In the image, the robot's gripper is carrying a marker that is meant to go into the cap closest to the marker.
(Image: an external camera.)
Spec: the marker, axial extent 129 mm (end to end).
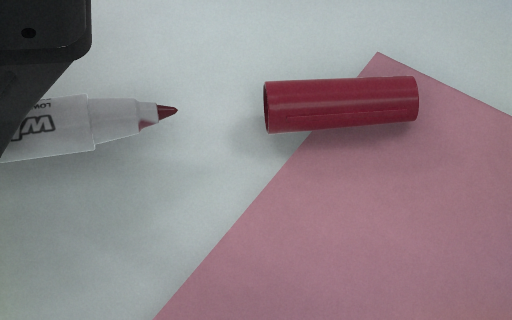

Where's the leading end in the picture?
(178, 110)
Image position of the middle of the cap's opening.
(265, 108)
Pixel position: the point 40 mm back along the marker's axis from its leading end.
(37, 128)
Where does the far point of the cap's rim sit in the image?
(263, 108)
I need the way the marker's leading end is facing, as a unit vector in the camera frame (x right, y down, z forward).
[0.98, -0.14, 0.14]
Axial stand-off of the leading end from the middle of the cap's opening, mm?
25 mm
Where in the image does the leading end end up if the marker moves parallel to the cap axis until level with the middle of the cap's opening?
(266, 104)
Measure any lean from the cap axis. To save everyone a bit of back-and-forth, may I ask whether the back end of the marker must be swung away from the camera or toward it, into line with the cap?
Away
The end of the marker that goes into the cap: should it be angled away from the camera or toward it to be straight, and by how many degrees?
Toward the camera, 5°
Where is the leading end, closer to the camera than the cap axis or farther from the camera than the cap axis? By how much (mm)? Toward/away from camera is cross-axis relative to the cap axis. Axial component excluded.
Unclear from this view: somewhere between 10 mm closer and 5 mm farther. A closer look or another angle would help.
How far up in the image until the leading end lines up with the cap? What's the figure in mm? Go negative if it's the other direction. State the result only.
-1
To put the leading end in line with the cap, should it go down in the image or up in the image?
down
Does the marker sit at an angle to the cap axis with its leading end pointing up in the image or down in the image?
up
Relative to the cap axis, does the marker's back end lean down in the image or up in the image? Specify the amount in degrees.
down, 4 deg
